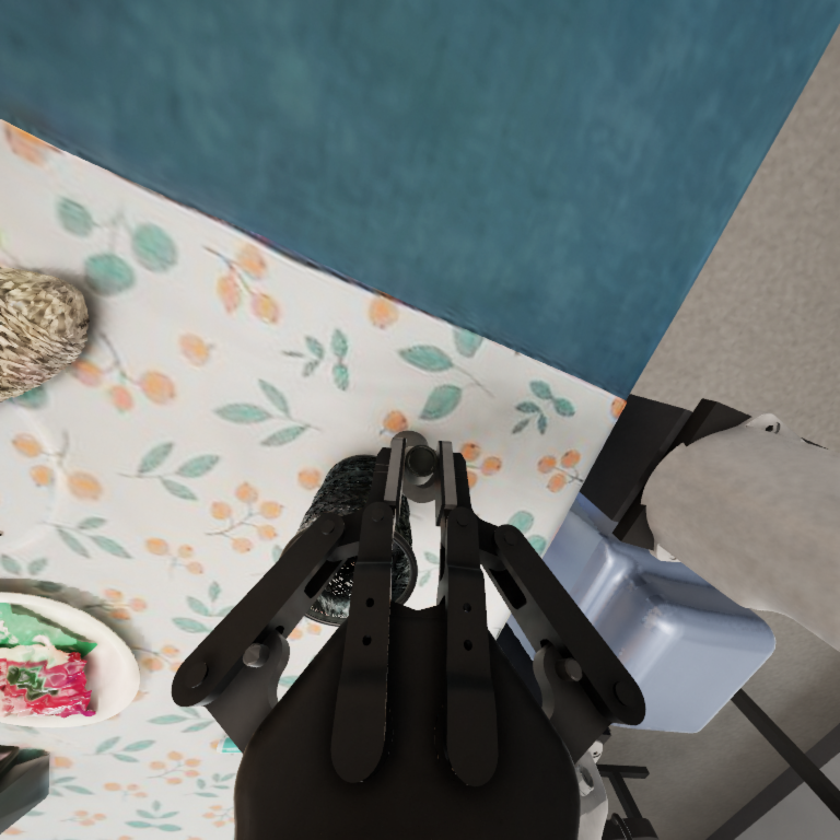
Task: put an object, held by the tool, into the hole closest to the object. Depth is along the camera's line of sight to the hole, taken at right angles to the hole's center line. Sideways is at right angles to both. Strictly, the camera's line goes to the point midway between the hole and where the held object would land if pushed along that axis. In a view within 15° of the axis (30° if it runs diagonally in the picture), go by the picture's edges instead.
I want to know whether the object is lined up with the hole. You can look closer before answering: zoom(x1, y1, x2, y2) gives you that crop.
zoom(330, 420, 460, 550)
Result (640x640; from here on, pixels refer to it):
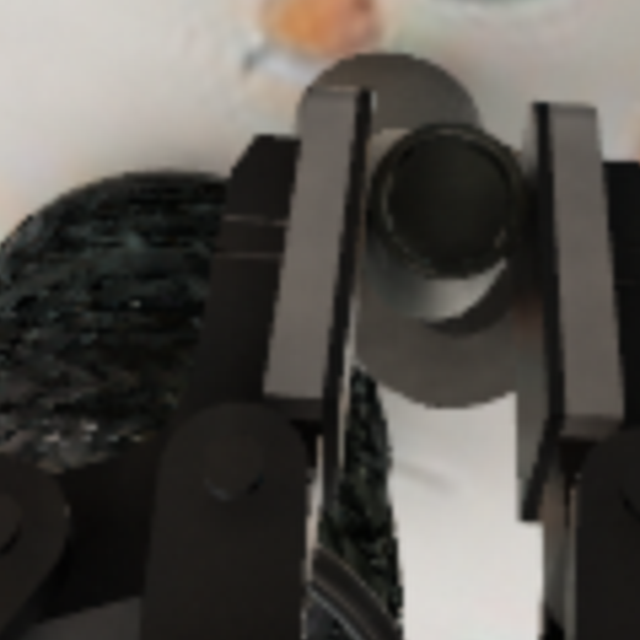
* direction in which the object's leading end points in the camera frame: [-0.06, 0.31, 0.95]
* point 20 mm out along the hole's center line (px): [511, 292]
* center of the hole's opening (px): [462, 272]

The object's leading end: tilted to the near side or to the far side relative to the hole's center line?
far side

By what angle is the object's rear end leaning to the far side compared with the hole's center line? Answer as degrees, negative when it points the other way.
-18
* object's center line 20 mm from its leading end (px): [438, 227]
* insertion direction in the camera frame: [-0.30, 0.06, 0.95]

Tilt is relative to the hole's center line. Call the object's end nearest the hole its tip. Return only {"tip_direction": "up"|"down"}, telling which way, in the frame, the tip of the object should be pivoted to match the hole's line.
{"tip_direction": "up"}

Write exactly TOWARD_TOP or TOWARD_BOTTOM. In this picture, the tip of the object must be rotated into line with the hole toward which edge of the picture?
TOWARD_TOP
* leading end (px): [429, 250]
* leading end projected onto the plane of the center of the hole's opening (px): [393, 236]

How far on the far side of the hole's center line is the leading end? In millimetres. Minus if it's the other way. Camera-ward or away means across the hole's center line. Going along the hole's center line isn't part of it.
-11.4
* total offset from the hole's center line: 11.4 mm
